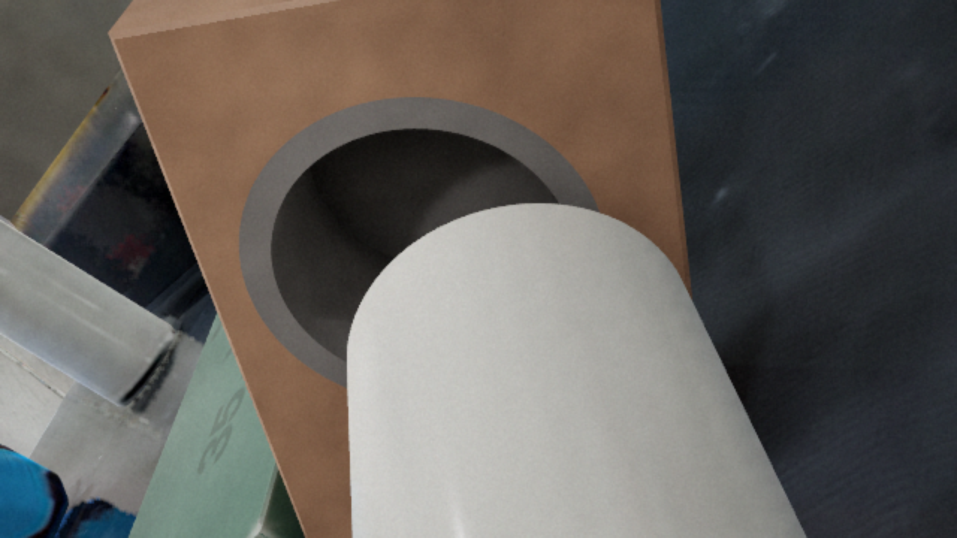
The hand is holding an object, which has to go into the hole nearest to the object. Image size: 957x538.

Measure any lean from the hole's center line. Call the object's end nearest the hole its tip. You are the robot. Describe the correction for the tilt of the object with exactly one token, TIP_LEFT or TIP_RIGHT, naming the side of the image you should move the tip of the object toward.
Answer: TIP_RIGHT
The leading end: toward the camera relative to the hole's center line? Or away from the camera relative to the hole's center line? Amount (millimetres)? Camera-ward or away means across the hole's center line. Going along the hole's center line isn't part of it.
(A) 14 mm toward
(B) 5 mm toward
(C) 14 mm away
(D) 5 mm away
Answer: B
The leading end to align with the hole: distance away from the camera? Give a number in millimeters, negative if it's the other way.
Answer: 5
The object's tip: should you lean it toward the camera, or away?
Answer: toward
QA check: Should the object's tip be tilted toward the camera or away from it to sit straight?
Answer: The tip should be tilted 2.0° toward the camera.
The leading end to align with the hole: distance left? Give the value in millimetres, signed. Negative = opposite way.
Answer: 14
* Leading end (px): (521, 351)
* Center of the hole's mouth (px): (423, 265)
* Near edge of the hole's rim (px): (428, 129)
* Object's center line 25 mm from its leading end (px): (555, 490)
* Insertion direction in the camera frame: [0.03, -0.56, 0.83]
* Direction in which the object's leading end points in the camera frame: [-0.12, -0.54, 0.84]
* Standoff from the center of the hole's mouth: 25 mm
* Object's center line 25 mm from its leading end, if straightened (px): (520, 495)
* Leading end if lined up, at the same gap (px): (408, 375)
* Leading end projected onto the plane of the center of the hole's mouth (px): (521, 242)
